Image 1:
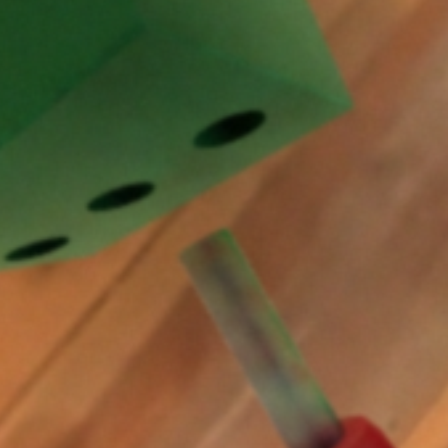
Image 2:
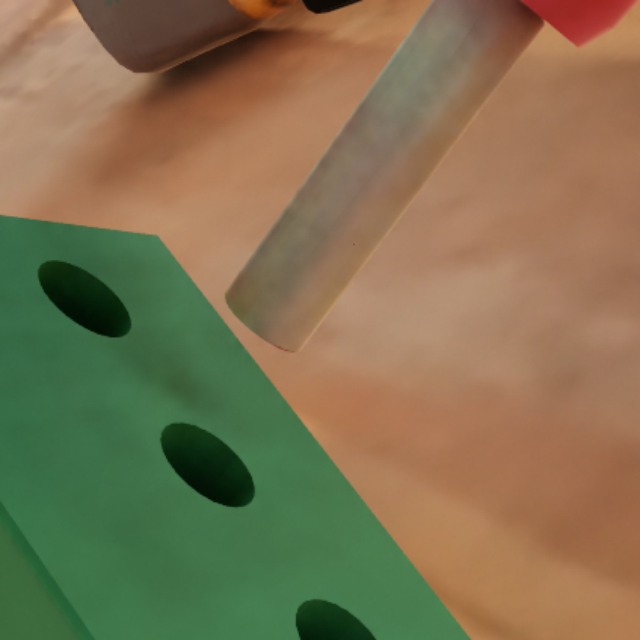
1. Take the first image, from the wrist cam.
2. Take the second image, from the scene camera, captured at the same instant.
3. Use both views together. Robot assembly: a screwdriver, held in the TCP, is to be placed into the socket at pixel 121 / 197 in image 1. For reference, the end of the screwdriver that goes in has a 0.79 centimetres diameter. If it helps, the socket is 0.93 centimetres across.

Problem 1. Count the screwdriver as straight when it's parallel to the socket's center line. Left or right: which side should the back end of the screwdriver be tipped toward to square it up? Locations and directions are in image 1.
Left

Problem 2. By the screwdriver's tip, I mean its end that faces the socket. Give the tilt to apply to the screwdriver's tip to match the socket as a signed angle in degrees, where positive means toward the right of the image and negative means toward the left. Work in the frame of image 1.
+8°

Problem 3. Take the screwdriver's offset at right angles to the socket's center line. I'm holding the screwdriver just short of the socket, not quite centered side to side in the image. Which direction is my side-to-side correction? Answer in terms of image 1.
Leftward.
